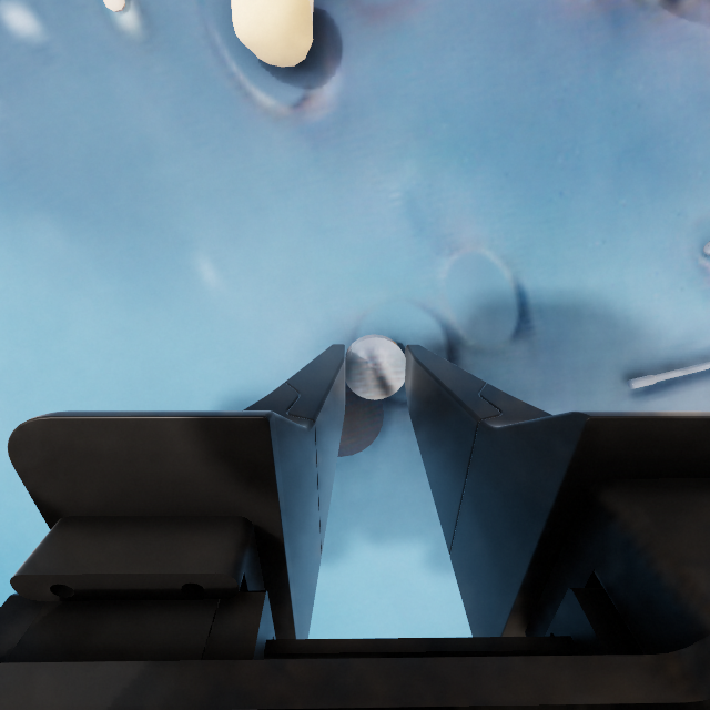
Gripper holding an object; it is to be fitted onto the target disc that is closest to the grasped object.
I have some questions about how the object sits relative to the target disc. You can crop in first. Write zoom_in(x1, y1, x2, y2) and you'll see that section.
zoom_in(150, 230, 470, 550)
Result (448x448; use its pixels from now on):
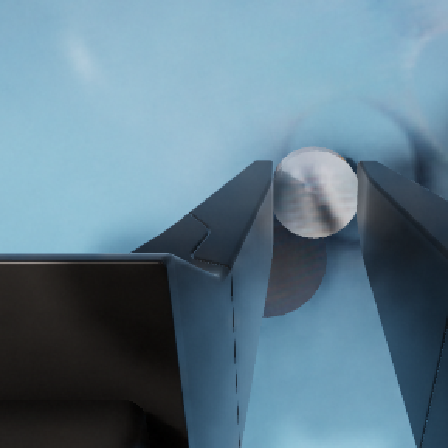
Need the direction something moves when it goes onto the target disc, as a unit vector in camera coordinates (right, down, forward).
[-0.03, -0.18, 0.98]
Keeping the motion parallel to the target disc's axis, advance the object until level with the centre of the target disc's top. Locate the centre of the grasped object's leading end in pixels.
x=312, y=186
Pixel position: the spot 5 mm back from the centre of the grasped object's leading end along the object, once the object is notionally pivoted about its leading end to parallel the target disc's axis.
x=315, y=193
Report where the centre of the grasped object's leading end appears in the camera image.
x=313, y=188
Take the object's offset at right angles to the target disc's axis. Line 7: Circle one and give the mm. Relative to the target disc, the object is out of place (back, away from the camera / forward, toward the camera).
Forward, toward the camera, 16.5 mm
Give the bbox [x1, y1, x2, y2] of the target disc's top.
[204, 201, 326, 317]
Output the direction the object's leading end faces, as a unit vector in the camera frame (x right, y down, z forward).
[-0.02, -0.23, 0.97]
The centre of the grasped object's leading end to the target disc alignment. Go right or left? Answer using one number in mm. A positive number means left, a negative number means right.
13.5
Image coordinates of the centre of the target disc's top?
x=265, y=260
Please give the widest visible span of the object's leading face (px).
86 px
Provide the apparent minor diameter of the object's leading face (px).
82 px
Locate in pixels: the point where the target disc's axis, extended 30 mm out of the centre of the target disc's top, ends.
x=264, y=317
